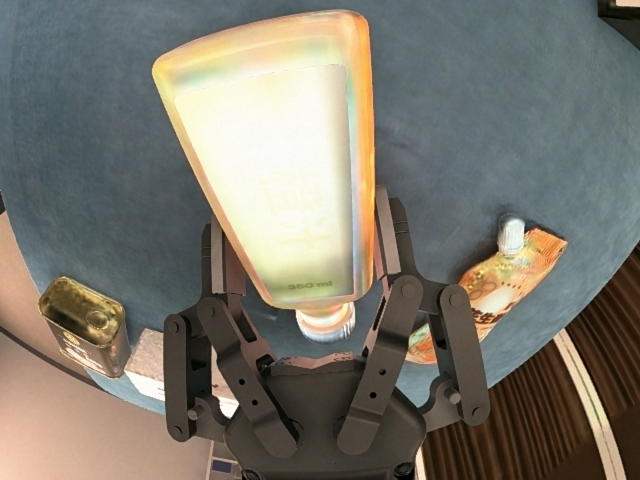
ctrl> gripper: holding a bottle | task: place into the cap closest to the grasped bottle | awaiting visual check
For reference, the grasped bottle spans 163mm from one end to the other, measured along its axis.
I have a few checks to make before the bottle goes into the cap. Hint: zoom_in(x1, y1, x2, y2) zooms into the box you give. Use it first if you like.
zoom_in(190, 80, 500, 390)
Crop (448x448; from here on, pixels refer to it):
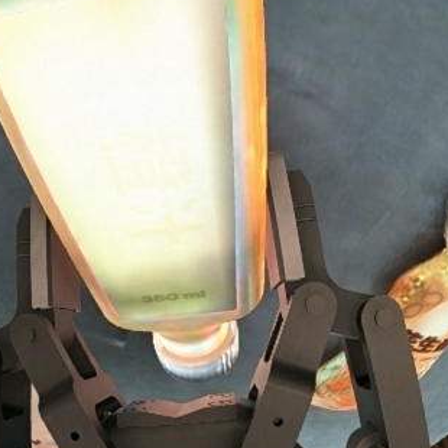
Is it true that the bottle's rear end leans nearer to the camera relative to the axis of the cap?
Yes
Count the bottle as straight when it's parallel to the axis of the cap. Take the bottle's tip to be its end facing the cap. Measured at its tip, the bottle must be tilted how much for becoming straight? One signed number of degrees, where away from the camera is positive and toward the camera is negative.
-12.0°
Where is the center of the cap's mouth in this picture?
(194, 330)
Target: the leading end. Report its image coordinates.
(192, 325)
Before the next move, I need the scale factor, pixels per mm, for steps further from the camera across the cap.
1.6
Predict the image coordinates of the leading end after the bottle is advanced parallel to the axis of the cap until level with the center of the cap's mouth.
(193, 330)
